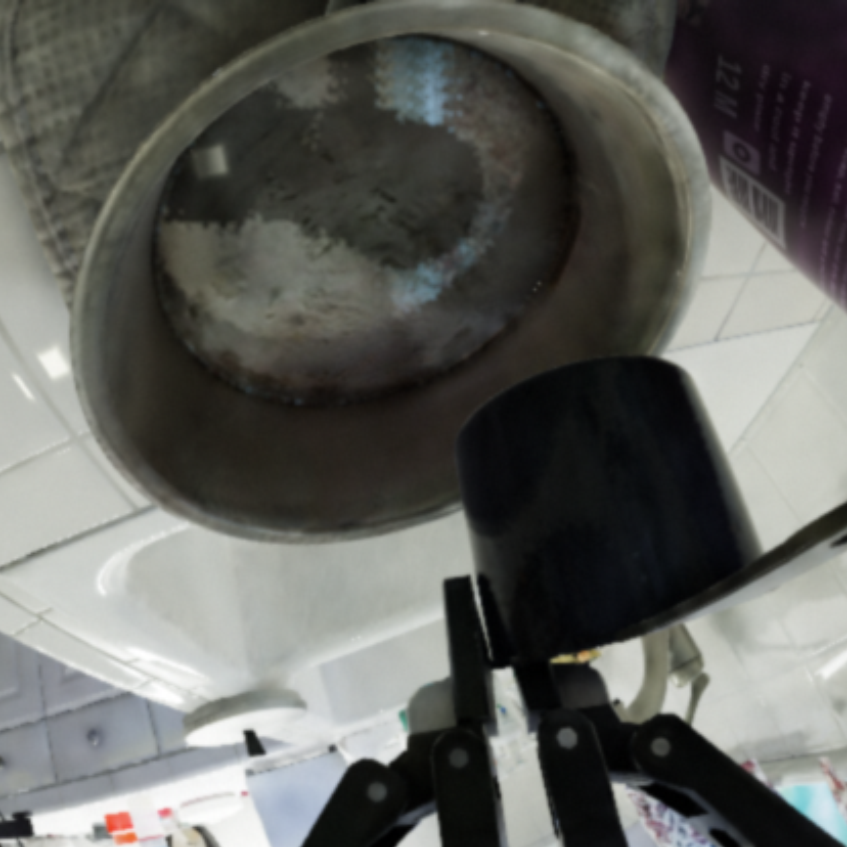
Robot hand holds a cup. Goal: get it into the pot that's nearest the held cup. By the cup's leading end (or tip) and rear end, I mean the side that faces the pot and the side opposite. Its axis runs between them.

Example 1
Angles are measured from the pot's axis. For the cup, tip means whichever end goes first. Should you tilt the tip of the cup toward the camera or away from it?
away
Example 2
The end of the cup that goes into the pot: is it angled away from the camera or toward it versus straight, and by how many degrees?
Toward the camera, 6.0°
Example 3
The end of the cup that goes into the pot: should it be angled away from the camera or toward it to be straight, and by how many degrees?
Away from the camera, 6.0°
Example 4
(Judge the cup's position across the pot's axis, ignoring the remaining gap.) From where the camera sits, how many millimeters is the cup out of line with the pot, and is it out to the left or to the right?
22.5 mm, to the right
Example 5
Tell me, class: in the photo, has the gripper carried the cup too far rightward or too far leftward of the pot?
It has carried it too far rightward.
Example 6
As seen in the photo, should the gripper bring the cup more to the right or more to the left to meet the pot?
It should bring it more to the left.
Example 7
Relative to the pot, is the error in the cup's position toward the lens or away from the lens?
Away from the lens
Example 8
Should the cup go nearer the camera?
Yes
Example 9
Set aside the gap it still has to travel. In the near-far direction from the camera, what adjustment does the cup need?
Move it nearer the camera.
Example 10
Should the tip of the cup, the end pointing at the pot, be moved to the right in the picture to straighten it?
No
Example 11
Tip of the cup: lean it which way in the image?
Left
